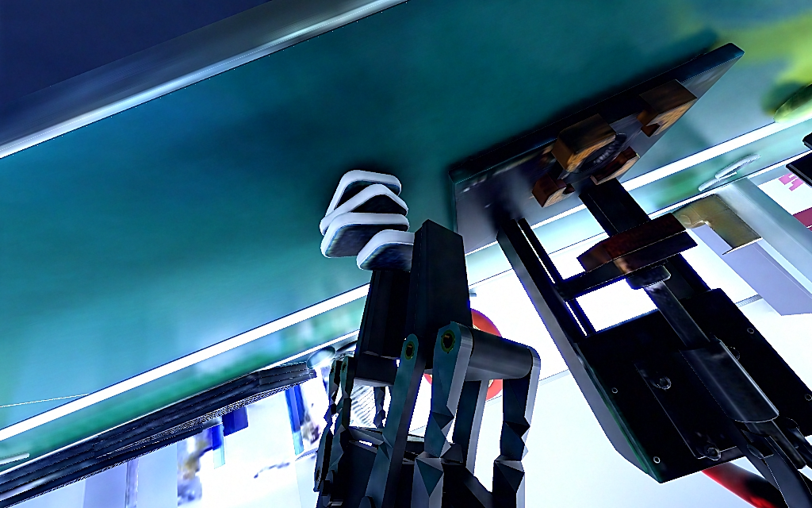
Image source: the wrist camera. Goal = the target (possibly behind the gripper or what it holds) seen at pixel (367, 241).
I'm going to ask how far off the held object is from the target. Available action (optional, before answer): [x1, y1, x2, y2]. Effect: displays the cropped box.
[250, 80, 470, 300]
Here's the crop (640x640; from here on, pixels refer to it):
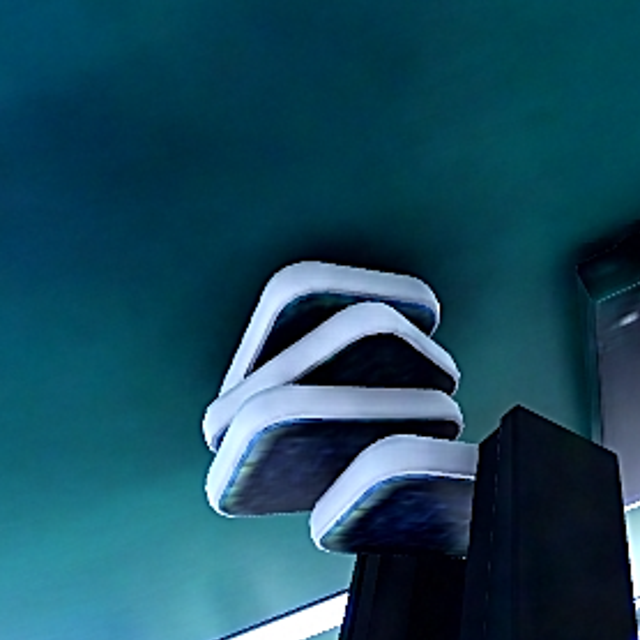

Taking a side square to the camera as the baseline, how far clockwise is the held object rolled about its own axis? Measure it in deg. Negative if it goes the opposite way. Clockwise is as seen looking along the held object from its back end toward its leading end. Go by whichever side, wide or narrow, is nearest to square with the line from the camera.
+35

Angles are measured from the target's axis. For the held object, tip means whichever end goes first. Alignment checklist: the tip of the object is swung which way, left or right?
right

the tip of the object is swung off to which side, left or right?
right

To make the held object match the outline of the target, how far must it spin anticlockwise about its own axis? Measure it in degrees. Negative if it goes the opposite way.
+1

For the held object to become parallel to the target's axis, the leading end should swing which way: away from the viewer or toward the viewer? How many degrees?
1° toward

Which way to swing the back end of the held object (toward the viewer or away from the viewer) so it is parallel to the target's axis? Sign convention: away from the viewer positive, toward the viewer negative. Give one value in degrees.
+1

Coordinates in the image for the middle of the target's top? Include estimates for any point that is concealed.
(342, 470)

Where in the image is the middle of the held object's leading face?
(440, 475)

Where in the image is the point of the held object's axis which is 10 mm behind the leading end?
(449, 521)

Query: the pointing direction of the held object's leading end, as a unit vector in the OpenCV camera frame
[-0.17, -0.90, 0.39]

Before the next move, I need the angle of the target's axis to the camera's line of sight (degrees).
63

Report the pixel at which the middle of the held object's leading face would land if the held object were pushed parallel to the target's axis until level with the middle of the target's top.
(427, 440)
